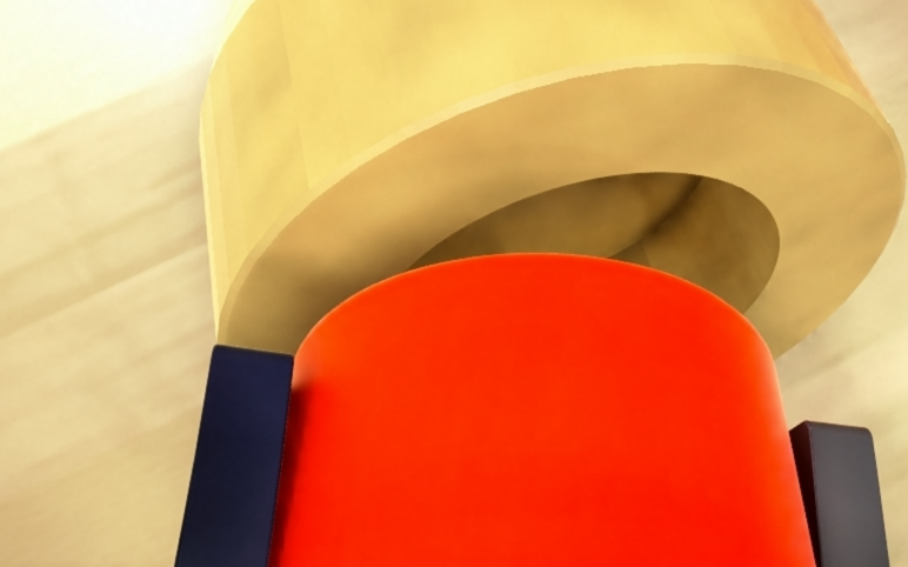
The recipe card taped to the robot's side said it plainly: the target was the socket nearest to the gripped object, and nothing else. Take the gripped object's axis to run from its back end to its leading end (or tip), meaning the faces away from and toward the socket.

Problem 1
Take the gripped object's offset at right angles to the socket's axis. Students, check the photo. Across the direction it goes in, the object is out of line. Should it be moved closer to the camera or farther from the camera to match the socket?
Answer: Farther
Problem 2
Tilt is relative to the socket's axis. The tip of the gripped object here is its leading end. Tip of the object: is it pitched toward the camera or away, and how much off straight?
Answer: Away, 3.0°
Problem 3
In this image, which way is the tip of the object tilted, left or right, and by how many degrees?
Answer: Right, 14.2 degrees
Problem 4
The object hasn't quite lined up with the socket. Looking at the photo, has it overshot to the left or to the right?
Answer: It has overshot to the left.
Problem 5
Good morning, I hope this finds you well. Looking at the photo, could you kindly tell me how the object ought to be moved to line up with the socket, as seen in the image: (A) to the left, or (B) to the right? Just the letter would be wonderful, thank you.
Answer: B
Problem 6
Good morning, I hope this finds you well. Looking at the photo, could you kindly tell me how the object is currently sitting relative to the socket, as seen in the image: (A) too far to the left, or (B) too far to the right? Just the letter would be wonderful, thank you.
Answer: A
